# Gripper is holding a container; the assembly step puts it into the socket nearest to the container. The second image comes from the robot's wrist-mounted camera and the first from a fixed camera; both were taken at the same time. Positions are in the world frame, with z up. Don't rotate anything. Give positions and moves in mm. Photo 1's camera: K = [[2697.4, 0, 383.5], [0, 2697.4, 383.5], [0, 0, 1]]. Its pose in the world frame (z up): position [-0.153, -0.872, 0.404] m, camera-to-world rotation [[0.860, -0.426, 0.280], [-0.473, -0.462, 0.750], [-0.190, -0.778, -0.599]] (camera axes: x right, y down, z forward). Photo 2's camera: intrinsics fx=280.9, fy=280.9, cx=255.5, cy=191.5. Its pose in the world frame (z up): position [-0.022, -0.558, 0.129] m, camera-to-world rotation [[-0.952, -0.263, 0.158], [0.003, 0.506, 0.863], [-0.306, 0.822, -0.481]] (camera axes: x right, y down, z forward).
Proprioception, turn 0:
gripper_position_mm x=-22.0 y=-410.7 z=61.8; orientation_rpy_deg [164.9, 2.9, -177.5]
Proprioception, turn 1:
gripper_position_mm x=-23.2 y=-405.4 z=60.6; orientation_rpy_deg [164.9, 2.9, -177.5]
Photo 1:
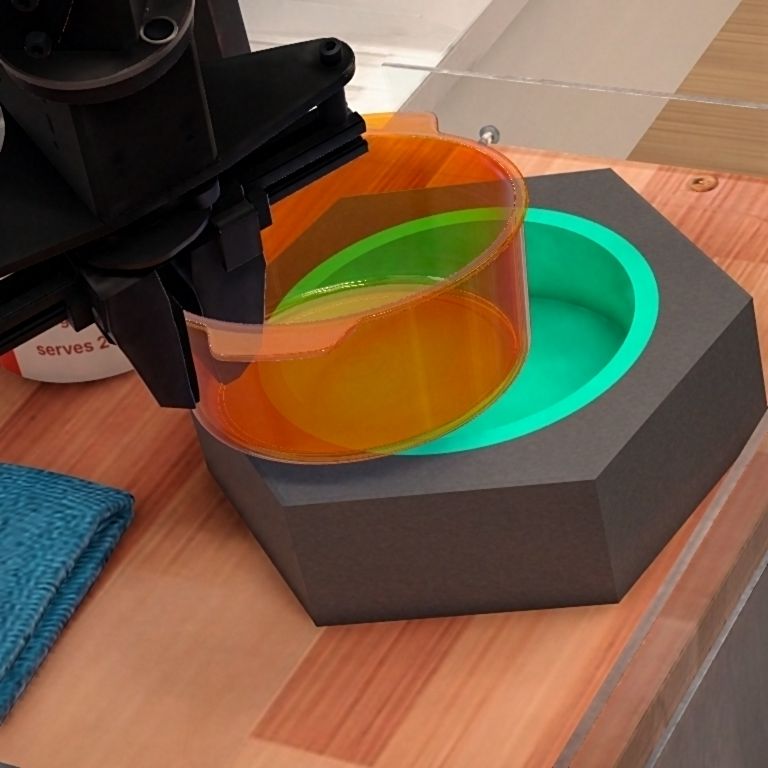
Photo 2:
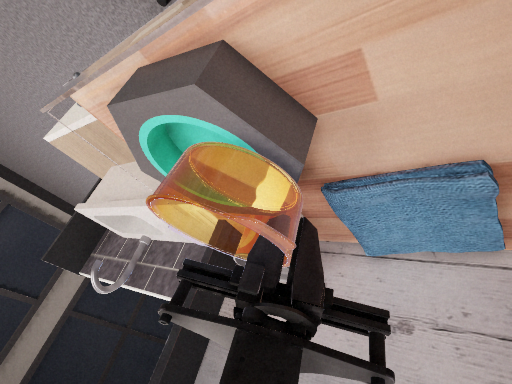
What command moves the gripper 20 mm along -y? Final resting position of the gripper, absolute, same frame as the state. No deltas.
x=-23.2 y=-425.4 z=60.6

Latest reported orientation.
[164.9, 2.9, -177.5]
